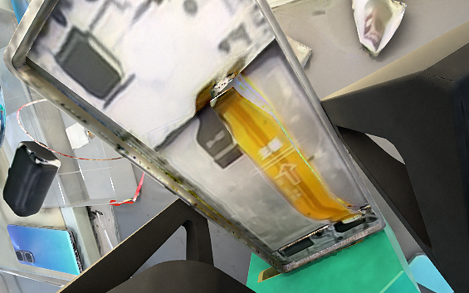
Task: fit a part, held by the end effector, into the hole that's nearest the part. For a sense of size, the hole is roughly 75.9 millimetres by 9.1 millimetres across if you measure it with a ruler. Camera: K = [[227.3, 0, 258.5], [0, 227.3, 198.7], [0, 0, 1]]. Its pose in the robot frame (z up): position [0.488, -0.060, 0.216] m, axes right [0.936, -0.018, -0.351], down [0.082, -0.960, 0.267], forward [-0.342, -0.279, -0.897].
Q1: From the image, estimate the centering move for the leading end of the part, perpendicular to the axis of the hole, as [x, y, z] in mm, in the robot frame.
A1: [-18.5, -10.4, -3.8]
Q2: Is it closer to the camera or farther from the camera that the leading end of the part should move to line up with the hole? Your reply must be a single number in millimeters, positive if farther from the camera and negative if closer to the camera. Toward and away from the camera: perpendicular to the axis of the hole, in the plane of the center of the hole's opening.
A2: +13.4
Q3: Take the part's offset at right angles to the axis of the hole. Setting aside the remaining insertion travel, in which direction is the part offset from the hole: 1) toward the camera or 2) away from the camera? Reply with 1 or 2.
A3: 1
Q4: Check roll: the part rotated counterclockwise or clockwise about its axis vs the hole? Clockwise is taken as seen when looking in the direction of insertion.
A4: Counterclockwise
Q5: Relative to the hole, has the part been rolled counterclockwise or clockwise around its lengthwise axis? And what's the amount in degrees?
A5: 5° counterclockwise
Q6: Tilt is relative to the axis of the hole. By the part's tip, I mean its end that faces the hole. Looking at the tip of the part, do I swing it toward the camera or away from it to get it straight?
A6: Toward
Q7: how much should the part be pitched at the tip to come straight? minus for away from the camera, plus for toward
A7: +9°
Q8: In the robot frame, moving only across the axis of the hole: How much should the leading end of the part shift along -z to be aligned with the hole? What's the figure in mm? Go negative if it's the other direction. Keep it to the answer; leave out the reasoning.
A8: +3.8
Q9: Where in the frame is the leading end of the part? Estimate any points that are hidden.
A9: (329, 249)
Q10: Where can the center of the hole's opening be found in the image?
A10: (304, 258)
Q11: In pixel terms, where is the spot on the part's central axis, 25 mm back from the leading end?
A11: (311, 230)
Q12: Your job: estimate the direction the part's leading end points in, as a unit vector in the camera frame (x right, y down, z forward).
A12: [0.60, 0.59, 0.54]
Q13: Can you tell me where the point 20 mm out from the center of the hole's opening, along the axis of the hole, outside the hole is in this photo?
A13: (287, 242)
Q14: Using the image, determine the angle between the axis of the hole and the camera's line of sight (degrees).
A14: 48
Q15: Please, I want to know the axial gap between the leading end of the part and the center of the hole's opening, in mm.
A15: 2.8
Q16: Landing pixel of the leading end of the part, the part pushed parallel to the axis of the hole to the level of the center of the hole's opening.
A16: (332, 252)
